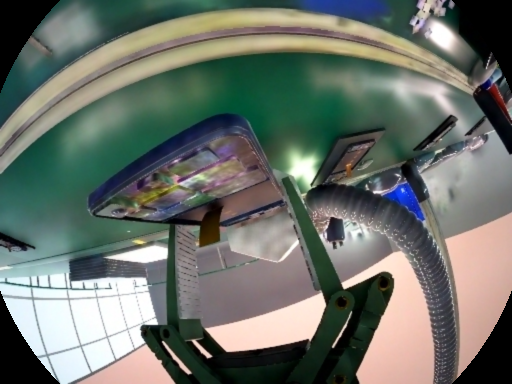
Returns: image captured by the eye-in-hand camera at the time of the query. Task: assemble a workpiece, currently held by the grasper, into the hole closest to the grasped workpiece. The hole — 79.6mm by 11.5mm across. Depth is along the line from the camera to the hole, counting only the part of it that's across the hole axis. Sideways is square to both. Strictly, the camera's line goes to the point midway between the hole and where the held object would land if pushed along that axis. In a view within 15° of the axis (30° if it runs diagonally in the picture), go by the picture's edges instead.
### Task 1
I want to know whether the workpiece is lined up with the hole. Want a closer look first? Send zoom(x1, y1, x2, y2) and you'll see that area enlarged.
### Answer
zoom(110, 30, 370, 290)
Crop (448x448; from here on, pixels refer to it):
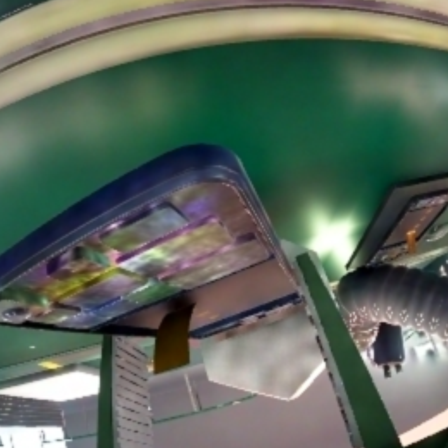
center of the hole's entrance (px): [262, 317]
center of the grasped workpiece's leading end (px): [250, 316]
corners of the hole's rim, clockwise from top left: [211, 328], [311, 290], [316, 305], [215, 343]
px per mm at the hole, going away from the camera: 1.3
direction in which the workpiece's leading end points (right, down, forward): [0.22, 0.18, 0.96]
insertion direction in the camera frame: [0.32, 0.26, 0.91]

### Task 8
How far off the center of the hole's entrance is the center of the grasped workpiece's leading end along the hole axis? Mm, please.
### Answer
Hard to tell at this size: probably 10 to 34 mm. A closer look would settle it.
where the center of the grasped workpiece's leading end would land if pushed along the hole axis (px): [260, 321]
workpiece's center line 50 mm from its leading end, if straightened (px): [218, 301]

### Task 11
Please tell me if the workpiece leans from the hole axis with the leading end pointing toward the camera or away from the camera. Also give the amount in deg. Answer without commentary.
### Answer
away, 7.7°

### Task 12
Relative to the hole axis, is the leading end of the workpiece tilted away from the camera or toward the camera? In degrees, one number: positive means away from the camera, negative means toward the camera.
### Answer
7.7

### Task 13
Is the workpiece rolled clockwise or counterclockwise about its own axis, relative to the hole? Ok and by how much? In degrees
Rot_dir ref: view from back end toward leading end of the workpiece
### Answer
clockwise, 0.1°

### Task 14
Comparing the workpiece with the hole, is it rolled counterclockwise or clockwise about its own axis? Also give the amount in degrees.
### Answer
clockwise, 0.1°

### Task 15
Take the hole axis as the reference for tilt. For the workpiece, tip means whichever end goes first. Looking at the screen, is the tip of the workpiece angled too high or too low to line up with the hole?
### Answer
Too high
